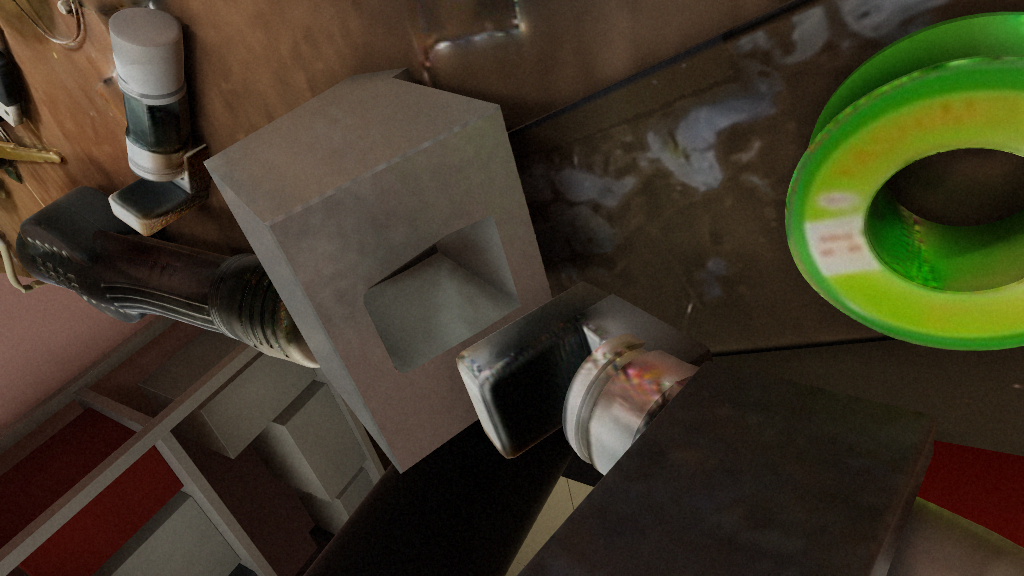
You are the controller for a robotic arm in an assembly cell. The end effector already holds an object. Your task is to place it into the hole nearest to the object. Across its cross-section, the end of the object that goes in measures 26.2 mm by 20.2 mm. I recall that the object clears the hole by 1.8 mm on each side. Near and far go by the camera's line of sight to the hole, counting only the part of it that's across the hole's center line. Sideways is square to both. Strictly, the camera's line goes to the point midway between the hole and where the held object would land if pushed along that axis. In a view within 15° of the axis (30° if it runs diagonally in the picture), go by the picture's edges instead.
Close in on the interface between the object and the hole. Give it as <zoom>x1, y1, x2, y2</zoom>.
<zoom>320, 100, 720, 500</zoom>
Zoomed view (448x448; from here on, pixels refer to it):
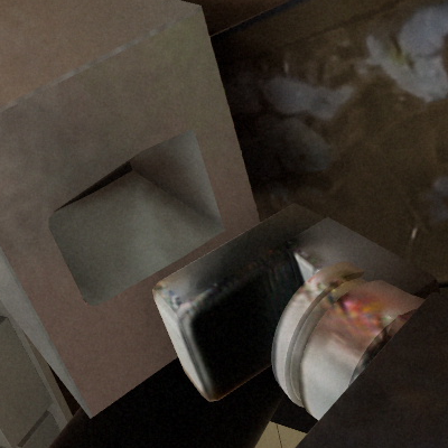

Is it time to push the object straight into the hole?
Not yet. Tilt the object's rear end 6° farther from the camera, pivoting on its leading end. Move the object 3.3 mm closer to the camera. Then guide it straight in.

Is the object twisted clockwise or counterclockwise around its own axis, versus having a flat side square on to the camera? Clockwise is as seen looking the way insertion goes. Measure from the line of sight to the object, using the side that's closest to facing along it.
Clockwise

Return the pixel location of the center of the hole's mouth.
[141, 220]

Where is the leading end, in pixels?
[235, 288]

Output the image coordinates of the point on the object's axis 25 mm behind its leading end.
[341, 367]

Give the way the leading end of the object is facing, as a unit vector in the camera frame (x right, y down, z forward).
[-0.50, -0.30, 0.81]

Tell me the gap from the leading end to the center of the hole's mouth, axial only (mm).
24.6 mm

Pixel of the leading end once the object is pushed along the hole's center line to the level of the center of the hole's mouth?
[154, 228]

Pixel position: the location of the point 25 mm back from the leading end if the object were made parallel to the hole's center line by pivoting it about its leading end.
[351, 373]
